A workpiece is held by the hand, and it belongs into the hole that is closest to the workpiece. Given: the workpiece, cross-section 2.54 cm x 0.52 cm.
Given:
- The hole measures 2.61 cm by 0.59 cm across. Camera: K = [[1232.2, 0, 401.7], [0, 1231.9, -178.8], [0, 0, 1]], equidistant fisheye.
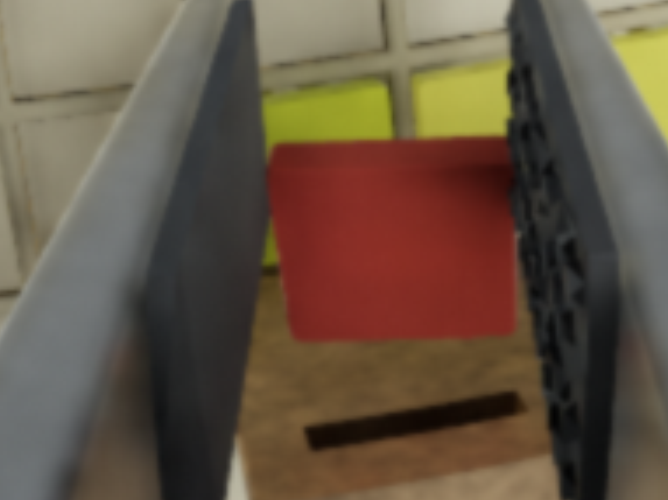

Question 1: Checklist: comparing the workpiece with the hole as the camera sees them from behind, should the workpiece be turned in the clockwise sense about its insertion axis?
No

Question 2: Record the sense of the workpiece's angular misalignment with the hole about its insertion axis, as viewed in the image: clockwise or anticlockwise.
clockwise

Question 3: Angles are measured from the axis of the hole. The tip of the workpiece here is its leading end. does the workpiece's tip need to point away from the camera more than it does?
no

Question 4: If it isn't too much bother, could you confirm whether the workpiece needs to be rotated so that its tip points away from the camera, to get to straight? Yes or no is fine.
No

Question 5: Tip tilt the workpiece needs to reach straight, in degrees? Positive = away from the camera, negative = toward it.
-19°
